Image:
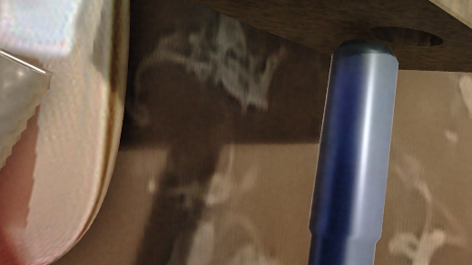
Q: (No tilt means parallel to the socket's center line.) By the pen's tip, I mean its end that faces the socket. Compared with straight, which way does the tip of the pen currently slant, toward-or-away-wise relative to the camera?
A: Away from the camera

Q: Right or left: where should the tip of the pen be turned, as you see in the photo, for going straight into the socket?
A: right

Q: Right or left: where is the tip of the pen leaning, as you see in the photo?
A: left

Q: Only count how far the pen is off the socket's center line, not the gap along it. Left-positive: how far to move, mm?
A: -7.0 mm

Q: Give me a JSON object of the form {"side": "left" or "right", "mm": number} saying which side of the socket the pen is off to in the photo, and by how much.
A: {"side": "left", "mm": 7.0}
